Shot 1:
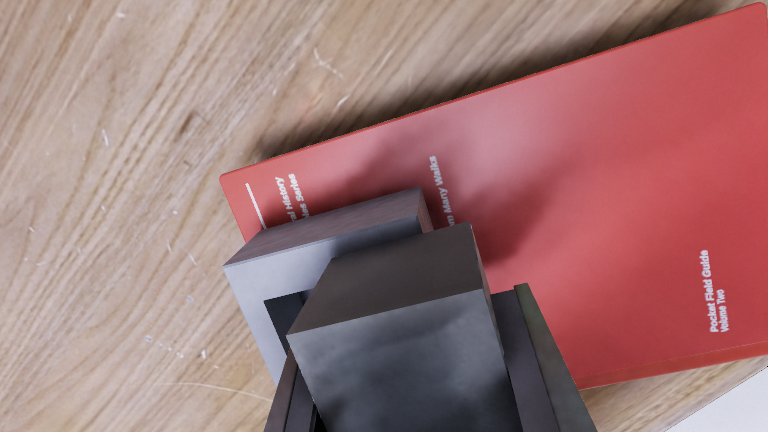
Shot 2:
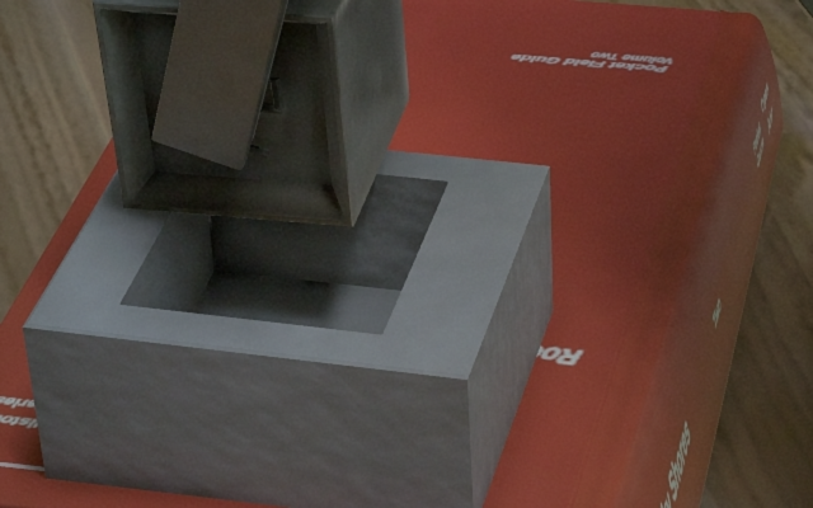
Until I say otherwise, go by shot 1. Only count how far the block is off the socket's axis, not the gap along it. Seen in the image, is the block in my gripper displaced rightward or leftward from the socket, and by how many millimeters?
Rightward, 22.2 mm
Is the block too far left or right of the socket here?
right
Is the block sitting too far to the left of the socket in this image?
No
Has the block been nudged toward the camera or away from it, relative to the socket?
Toward it
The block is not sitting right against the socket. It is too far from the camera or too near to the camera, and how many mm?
Too near to the camera, by 26.5 mm.
